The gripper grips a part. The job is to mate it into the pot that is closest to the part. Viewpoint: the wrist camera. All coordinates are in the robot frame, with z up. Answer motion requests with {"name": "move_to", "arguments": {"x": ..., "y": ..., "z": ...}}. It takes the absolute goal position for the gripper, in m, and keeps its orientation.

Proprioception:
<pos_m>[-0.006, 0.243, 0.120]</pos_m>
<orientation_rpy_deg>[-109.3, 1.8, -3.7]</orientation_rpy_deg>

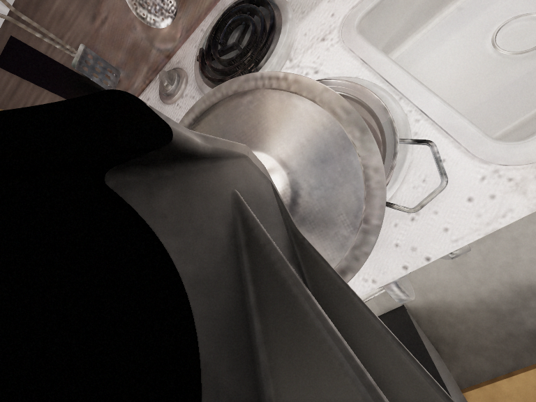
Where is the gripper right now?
[-0.006, 0.243, 0.120]
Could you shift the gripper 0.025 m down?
{"name": "move_to", "arguments": {"x": -0.006, "y": 0.243, "z": 0.095}}
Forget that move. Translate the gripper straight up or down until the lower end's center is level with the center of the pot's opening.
{"name": "move_to", "arguments": {"x": -0.006, "y": 0.243, "z": 0.067}}
